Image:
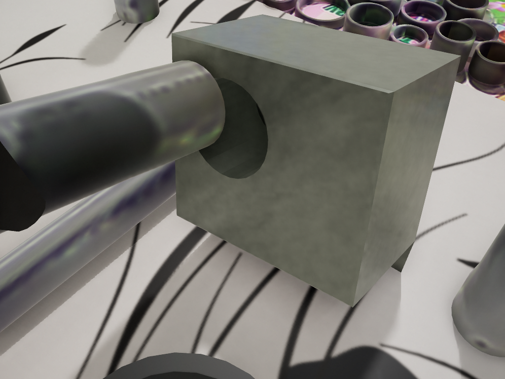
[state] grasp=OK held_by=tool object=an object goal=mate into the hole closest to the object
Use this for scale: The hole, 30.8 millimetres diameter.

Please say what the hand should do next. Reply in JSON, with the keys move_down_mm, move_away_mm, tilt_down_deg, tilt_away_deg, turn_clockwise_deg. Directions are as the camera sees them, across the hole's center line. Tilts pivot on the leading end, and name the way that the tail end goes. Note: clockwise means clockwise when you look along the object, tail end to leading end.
{"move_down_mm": 10.5, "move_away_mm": -6.8, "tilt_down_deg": 1, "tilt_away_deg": 1, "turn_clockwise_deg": 0}
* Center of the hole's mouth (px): [226, 129]
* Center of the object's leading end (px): [192, 104]
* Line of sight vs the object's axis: 47°
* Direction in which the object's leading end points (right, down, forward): [0.61, -0.35, 0.71]
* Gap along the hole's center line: 2.6 mm
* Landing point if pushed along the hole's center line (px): [198, 102]
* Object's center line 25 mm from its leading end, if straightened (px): [126, 128]
